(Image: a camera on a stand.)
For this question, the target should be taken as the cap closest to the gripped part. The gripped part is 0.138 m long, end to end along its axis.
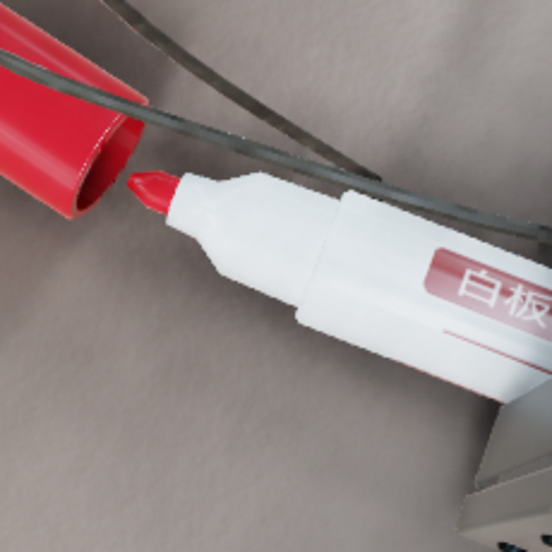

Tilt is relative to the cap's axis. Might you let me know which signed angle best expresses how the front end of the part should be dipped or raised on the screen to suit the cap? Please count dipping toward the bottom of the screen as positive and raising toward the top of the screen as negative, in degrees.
-12°

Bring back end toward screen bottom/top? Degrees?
Toward screen bottom, 12°

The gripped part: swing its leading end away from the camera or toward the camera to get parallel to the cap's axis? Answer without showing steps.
Away

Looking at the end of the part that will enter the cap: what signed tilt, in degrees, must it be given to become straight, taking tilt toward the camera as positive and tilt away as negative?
-2°
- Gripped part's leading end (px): x=129, y=179
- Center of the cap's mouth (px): x=110, y=160
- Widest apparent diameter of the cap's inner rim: 118 px
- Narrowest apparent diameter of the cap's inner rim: 27 px
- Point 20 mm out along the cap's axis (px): x=254, y=254
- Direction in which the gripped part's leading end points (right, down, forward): [-0.93, -0.37, 0.03]
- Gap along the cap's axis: 2.7 mm
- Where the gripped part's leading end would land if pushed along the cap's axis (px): x=110, y=167
